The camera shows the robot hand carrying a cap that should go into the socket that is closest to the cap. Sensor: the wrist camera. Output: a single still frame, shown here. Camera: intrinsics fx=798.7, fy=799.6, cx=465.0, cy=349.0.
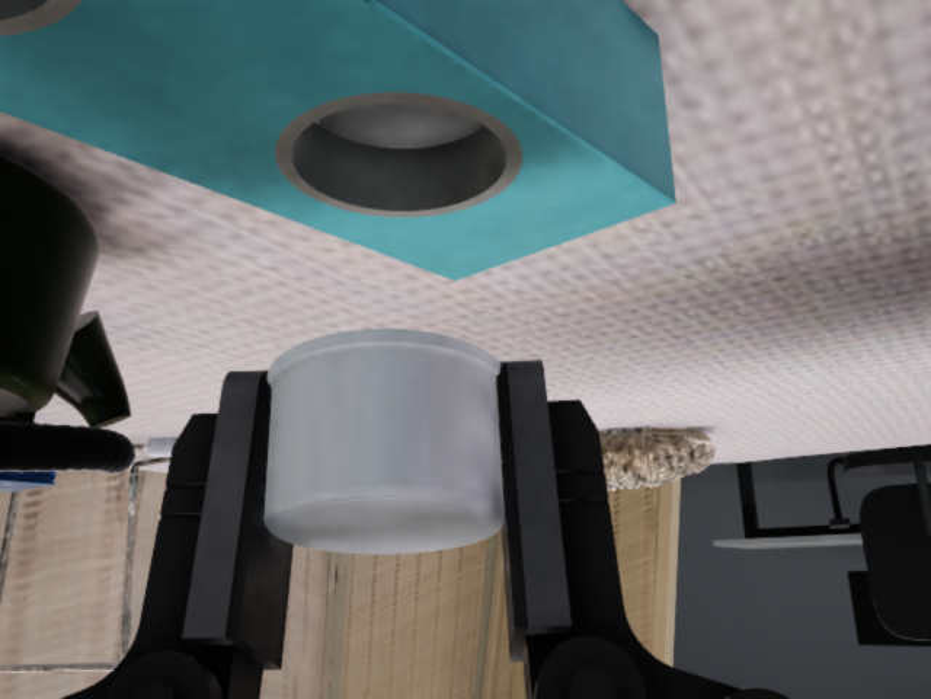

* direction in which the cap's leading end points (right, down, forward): [-0.03, -0.90, 0.44]
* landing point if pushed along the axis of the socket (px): (389, 149)
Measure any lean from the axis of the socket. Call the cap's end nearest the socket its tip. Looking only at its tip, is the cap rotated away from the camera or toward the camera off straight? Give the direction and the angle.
Away from the camera, 10°
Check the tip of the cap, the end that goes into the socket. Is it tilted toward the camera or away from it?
Away from it
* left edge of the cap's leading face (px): (268, 381)
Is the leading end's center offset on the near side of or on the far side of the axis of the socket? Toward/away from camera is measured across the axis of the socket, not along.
near side
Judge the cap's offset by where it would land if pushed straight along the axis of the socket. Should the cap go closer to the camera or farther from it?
Farther
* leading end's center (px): (388, 381)
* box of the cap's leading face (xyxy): [267, 327, 505, 423]
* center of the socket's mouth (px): (400, 164)
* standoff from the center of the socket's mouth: 3.79 cm
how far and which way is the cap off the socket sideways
1.8 mm left
